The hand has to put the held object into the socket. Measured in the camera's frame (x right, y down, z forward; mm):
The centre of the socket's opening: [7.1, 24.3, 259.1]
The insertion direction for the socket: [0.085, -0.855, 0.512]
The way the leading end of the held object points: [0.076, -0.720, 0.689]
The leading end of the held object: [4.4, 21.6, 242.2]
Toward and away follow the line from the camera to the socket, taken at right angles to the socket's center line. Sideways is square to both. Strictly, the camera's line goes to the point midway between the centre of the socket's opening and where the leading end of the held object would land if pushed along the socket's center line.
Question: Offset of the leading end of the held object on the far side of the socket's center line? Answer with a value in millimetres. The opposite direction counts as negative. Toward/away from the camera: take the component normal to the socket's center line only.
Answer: -16
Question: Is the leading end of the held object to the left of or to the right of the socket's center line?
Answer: left
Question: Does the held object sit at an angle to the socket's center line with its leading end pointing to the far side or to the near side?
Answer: far side
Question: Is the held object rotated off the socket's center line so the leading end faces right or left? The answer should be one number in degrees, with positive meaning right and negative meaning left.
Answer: 0
